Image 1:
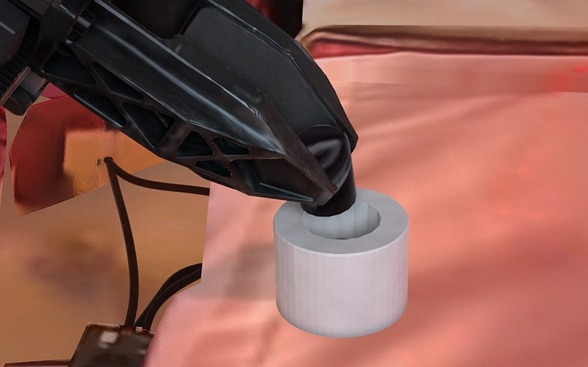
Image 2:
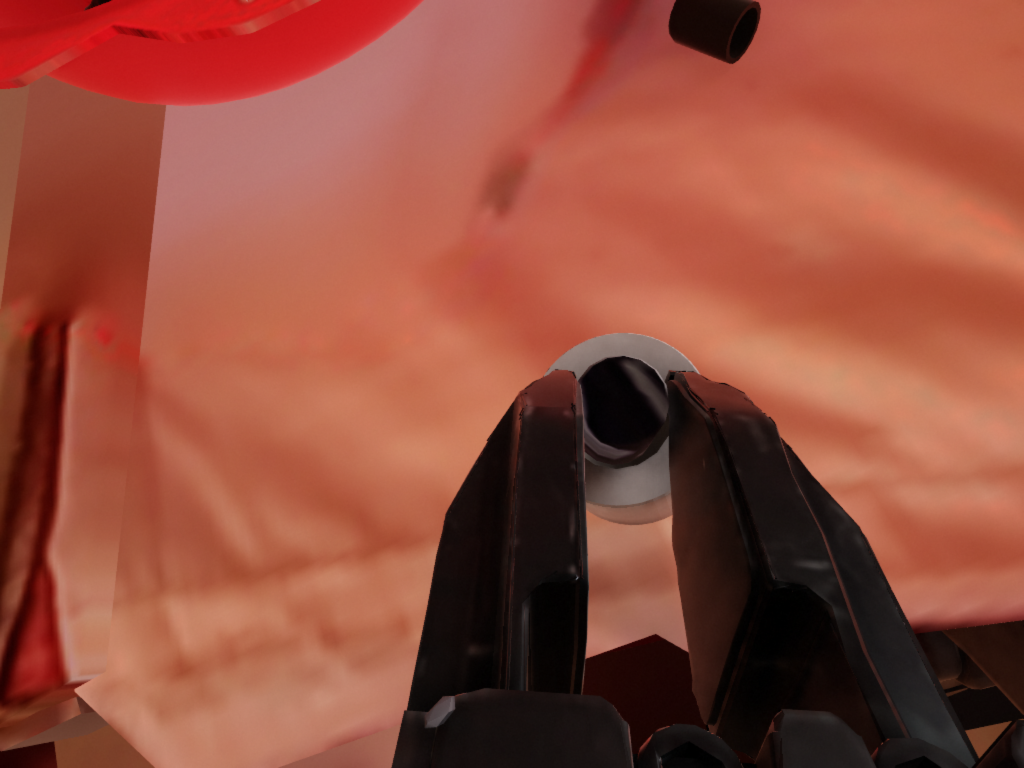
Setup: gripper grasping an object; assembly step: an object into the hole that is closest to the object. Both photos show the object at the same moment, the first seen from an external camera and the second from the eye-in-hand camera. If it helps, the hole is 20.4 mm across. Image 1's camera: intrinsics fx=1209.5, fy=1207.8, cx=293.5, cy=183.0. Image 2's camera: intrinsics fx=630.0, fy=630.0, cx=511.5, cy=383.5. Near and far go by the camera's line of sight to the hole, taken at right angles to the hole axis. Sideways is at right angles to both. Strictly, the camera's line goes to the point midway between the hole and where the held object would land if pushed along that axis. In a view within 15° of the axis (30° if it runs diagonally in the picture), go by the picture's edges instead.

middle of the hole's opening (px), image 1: [340, 218]
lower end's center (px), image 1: [328, 198]
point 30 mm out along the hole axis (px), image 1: [339, 113]
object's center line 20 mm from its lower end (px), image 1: [318, 135]
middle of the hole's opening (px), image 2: [616, 415]
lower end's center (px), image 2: [613, 424]
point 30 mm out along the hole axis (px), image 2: [590, 357]
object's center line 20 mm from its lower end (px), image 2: [623, 394]
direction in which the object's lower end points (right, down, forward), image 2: [0.08, 0.29, 0.95]
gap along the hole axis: 5.5 mm
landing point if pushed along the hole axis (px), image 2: [617, 432]
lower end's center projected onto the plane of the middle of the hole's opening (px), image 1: [328, 216]

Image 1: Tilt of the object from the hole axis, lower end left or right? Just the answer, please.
right

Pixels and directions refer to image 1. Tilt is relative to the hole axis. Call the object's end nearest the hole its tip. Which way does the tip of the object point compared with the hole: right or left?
Right

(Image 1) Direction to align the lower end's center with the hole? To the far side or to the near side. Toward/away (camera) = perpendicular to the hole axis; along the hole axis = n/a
near side

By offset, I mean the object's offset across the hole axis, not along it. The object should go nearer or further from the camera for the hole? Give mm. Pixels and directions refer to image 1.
Nearer, 1.0 mm.

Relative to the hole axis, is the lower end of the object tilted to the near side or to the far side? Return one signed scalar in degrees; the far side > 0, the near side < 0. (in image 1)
10
